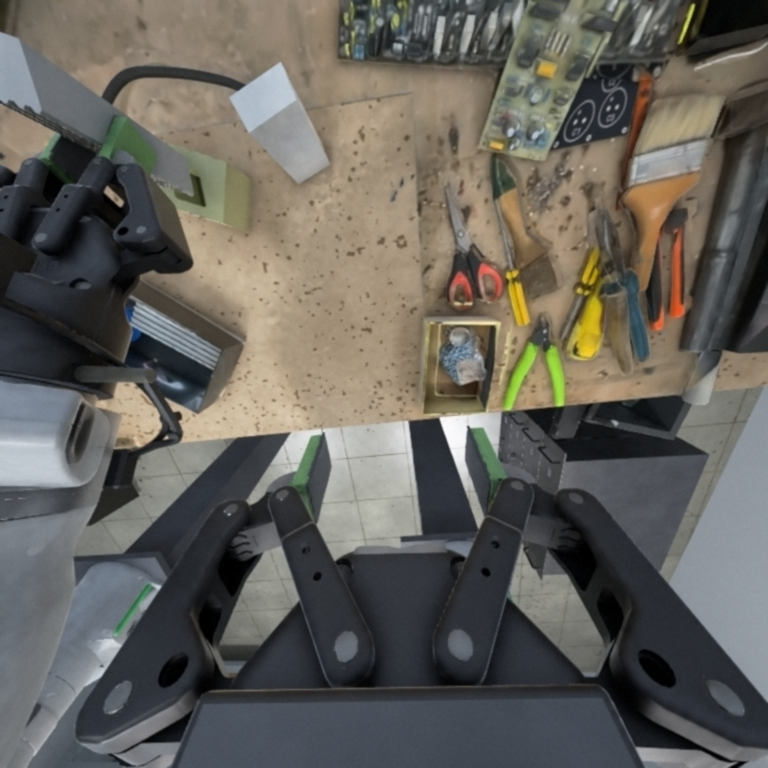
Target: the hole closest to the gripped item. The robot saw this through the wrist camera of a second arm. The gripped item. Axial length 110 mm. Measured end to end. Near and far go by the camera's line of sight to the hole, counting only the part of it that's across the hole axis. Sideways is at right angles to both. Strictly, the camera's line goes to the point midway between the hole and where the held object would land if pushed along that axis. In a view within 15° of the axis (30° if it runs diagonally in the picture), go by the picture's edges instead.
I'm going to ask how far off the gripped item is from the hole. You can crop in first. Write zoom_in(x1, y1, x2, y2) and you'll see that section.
zoom_in(0, 0, 310, 310)
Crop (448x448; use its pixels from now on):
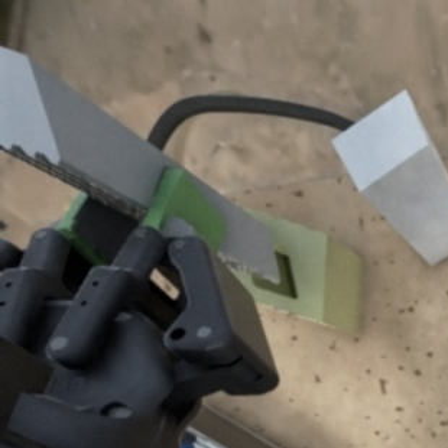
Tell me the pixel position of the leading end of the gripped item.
[251, 249]
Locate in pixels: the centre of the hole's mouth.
[269, 266]
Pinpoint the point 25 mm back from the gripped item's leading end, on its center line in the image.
[216, 228]
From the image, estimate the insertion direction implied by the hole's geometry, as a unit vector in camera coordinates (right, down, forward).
[0.02, -0.36, 0.93]
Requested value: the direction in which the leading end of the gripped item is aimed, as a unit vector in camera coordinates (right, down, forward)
[0.01, -0.30, 0.96]
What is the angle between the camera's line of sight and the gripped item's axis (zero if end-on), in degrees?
38
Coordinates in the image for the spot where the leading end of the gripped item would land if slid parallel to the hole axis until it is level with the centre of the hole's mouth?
[273, 260]
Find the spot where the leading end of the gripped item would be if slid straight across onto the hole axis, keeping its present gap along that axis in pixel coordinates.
[246, 256]
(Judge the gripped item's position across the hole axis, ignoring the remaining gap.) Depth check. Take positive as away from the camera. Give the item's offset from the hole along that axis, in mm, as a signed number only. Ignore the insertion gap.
-2.2
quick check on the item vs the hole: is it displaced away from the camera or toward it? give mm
toward the camera, 2.2 mm
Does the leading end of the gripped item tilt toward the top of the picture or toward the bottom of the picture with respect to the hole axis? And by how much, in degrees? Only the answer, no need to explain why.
4° down
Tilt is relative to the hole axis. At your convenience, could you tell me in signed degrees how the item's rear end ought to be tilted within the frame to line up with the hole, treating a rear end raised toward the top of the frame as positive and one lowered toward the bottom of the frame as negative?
-4°
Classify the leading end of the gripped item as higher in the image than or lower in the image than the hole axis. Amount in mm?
4.4 mm higher
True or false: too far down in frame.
False
